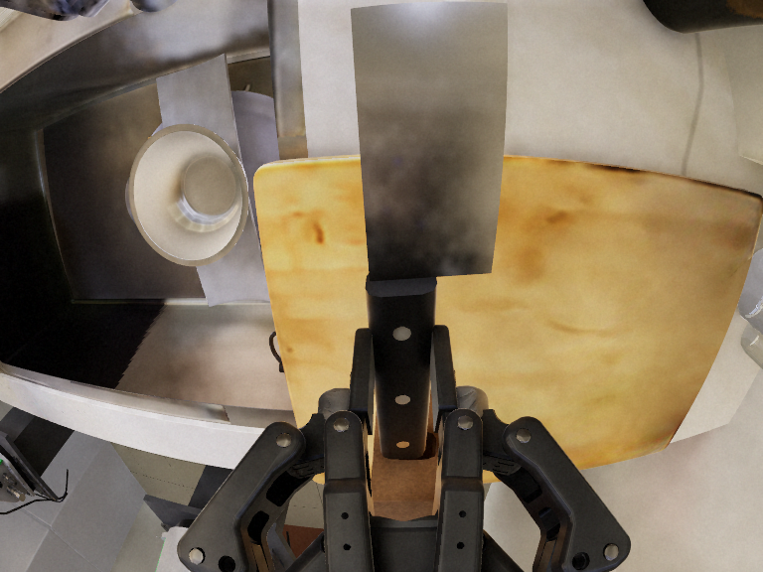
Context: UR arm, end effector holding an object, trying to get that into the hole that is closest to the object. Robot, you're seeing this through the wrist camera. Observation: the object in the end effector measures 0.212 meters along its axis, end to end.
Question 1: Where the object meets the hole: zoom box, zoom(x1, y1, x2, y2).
zoom(330, 300, 540, 510)
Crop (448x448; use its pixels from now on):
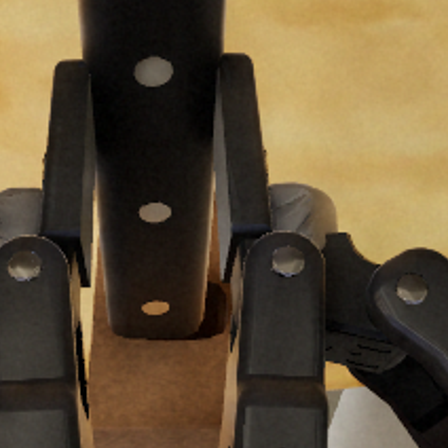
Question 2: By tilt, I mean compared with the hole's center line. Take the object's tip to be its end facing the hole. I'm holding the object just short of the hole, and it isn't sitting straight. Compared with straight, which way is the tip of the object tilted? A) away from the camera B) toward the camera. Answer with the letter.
A
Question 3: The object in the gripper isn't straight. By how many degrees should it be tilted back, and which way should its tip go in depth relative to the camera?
9°, tip toward the camera
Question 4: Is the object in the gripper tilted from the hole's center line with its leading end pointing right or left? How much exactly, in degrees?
0°
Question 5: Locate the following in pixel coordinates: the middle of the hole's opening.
[177, 309]
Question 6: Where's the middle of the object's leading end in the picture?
[155, 308]
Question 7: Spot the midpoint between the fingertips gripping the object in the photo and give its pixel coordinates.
[153, 88]
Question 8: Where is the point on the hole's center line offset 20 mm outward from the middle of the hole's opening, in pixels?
[177, 263]
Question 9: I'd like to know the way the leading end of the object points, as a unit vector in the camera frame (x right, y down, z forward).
[0.06, 0.83, 0.56]
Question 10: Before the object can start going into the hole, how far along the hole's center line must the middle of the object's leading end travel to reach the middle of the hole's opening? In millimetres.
1.5 mm
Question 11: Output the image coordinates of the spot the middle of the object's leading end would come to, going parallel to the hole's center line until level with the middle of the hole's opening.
[155, 311]
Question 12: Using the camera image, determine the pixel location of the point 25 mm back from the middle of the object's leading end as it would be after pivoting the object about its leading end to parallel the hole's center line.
[153, 248]
